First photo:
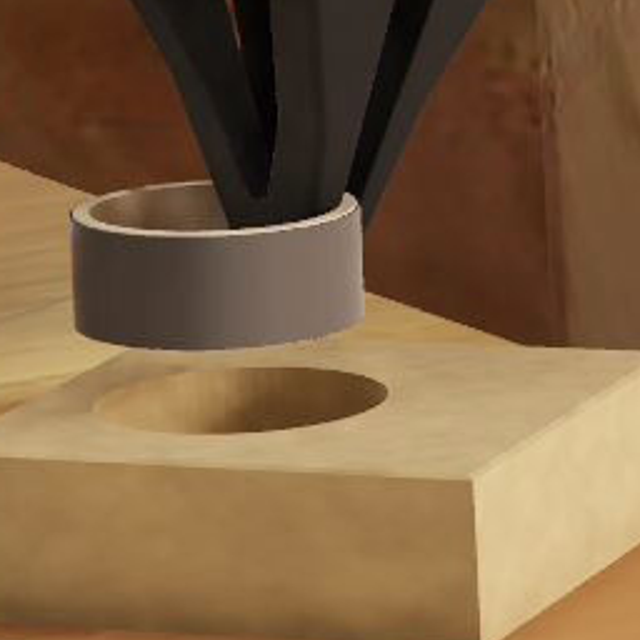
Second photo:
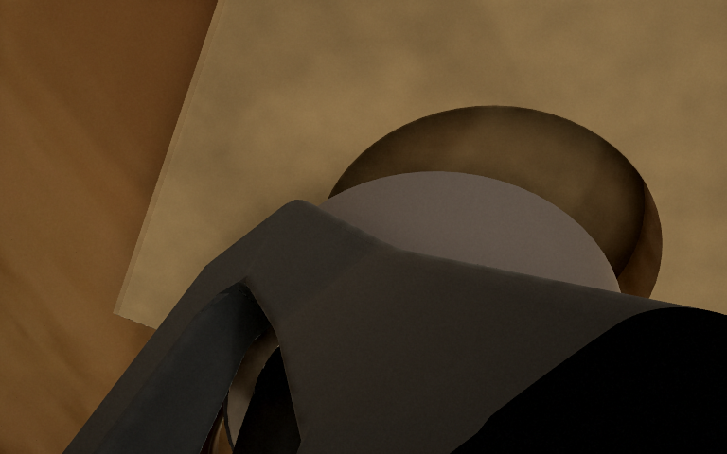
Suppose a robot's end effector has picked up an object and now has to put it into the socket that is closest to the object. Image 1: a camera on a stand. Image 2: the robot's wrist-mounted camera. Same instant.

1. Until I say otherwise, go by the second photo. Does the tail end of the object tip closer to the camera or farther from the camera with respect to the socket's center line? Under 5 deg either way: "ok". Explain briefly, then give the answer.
If it were straight, the object would be seen about 40° from end-on
It's seen about 39° from end-on
Its tail end leans 40 - 39 = 1° closer to the camera, so its leading end points farther from the camera
=> ok

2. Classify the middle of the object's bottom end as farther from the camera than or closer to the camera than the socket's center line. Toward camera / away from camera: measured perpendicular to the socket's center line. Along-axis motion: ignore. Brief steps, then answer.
The second photo: leading end at (436, 330), socket at (484, 262)
The first photo: leading end at (219, 321), socket at (240, 400)
Let g be the gap along the axis, d the offset away from the second photo's camera, and s the offset to the right in the second photo
s ≈ -6.3 mm
In the second photo it looks 8.0 mm out along the axis: 0.57 g + 0.82 d + 0.04 s = 8.0
In the first photo it looks 12.2 mm out along the axis: 0.97 g - 0.01 d - 0.22 s = 12.2
Solving: g = 11.2 mm, d = 2.3 mm
=> Farther
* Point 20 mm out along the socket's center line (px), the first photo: (233, 272)
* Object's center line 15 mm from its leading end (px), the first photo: (215, 225)
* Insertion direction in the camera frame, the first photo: [0.05, 0.97, 0.22]
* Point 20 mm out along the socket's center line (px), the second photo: (491, 365)
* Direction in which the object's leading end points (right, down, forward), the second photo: [0.10, -0.52, 0.85]
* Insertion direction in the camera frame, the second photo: [0.09, -0.54, 0.84]
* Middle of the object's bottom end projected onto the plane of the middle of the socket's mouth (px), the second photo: (437, 276)
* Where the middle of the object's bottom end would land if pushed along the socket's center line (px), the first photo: (223, 392)

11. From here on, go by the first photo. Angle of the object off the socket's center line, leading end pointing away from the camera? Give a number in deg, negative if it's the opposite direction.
0
